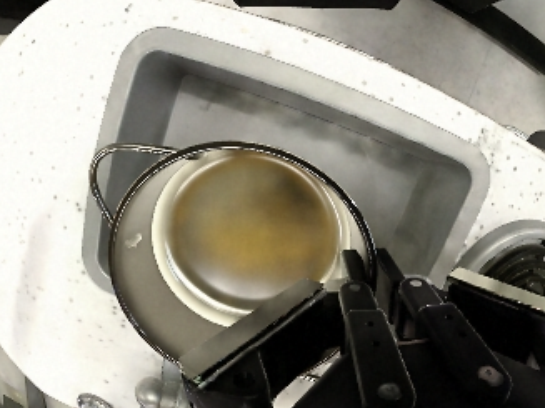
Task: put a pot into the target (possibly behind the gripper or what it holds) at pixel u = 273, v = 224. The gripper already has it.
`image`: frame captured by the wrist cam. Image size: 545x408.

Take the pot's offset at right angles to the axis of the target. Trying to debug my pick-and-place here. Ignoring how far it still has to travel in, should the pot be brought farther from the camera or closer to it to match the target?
Closer

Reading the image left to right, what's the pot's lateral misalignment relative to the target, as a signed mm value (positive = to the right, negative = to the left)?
-11.2 mm

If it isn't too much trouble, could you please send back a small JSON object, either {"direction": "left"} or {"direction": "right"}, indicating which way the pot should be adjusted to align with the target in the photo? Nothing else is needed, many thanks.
{"direction": "right"}

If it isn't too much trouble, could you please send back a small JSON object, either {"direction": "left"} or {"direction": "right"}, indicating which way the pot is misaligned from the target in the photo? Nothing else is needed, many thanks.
{"direction": "left"}
